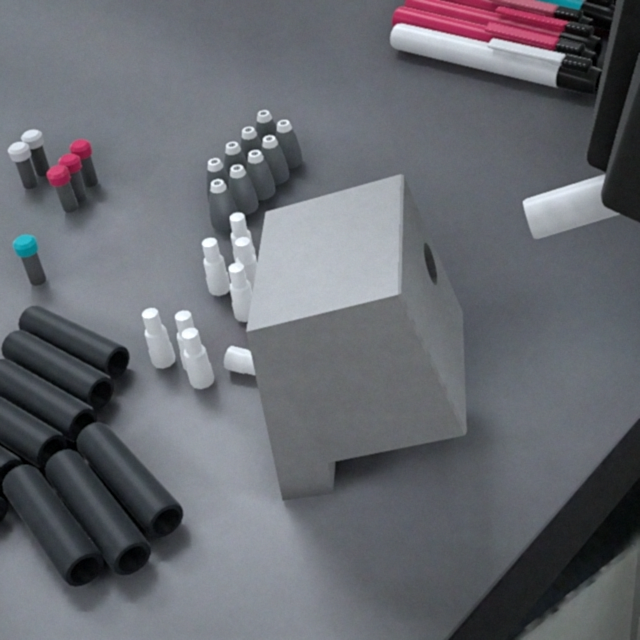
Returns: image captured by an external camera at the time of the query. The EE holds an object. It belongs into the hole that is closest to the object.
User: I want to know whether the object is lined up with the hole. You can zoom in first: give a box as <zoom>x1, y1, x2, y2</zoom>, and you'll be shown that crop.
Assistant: <zoom>360, 110, 640, 390</zoom>
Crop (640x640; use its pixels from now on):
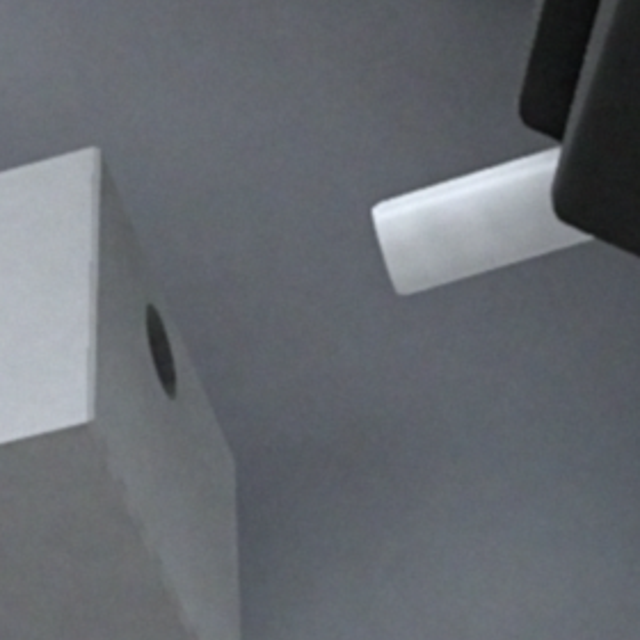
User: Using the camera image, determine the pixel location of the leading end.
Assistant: (385, 251)
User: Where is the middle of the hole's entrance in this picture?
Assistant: (161, 351)
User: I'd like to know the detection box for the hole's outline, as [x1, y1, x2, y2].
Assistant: [145, 302, 176, 400]
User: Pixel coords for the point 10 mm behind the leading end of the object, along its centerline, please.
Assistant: (483, 221)
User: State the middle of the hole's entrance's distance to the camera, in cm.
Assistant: 25.8 cm
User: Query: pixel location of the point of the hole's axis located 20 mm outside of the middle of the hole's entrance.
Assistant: (355, 302)
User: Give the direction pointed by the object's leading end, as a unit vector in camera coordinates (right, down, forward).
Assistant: [-0.92, 0.27, 0.27]
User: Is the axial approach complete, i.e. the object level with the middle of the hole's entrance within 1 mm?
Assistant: No
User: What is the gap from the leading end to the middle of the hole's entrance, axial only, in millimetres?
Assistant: 23.2
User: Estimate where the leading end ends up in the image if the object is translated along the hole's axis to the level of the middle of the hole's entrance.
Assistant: (164, 307)
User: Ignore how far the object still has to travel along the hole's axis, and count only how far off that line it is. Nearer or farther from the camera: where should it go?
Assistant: nearer
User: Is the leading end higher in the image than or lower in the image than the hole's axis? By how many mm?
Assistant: 4.2 mm higher
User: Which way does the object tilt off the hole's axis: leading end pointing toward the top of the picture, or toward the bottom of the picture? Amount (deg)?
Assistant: 3° down
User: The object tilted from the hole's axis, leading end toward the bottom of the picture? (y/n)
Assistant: Yes
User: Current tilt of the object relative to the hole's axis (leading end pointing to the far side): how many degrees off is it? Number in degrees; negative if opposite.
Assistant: -3
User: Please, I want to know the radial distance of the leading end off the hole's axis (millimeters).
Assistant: 8.3
